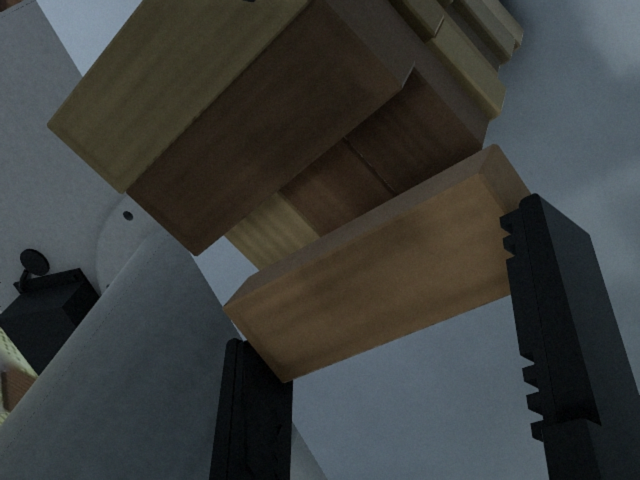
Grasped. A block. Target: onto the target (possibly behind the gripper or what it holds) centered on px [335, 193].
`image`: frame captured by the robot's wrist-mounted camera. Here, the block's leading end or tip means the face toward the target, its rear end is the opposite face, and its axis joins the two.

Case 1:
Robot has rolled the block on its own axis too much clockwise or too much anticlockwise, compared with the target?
clockwise

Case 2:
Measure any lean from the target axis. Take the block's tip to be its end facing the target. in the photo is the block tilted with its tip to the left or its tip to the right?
right

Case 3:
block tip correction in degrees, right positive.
-6

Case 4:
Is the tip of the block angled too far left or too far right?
Too far right

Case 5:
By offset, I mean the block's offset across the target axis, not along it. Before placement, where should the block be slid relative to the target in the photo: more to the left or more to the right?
It should be slid more to the left.
